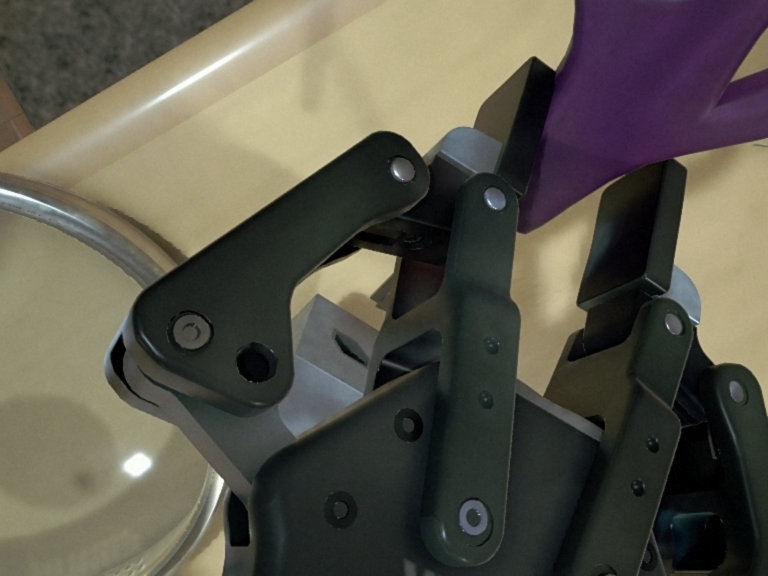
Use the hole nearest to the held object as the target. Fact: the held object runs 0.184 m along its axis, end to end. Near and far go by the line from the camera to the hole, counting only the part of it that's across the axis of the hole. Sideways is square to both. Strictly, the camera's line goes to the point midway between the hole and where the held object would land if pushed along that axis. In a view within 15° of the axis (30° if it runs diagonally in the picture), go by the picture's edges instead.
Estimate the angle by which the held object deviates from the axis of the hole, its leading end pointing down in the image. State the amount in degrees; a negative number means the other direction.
0
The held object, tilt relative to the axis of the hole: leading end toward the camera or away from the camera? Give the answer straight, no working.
away
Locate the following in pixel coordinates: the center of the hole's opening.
(351, 349)
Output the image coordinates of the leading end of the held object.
(380, 305)
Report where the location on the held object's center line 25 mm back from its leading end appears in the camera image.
(418, 271)
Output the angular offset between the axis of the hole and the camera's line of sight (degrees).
44
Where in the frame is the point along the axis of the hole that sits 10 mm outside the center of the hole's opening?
(367, 335)
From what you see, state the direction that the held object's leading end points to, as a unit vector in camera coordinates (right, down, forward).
[-0.47, 0.43, 0.77]
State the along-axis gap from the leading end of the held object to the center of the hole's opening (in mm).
22
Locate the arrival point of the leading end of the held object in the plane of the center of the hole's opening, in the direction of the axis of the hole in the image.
(346, 336)
